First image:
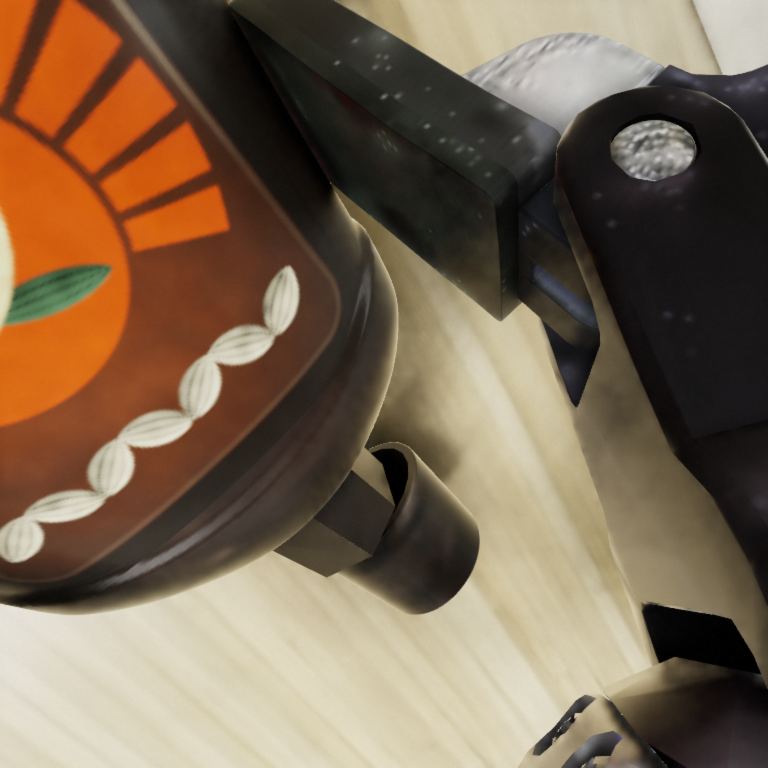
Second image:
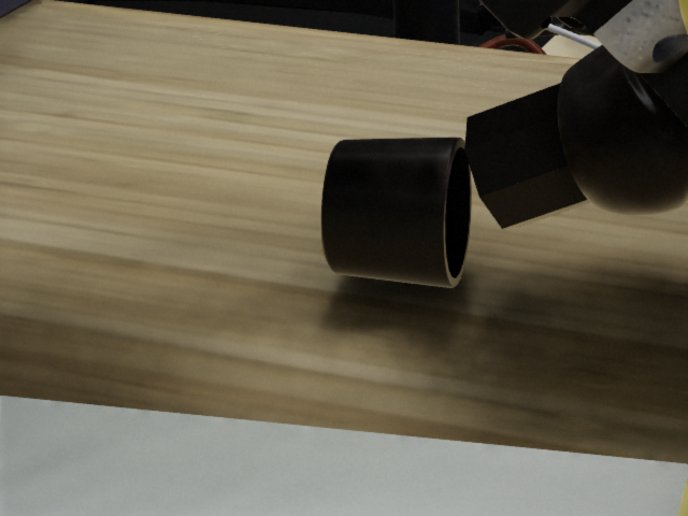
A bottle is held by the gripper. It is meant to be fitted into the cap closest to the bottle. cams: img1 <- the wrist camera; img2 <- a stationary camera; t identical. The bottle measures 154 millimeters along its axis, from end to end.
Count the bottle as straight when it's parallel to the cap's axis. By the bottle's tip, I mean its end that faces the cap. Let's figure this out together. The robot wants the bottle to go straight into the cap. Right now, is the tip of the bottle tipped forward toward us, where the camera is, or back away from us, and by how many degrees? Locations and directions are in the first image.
Back away from us, 23.8 degrees.

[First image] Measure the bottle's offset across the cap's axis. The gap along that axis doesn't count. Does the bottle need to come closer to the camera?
No.

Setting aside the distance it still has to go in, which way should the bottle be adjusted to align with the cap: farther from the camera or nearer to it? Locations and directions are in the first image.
Farther

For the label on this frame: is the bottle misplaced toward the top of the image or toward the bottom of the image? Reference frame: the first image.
Bottom
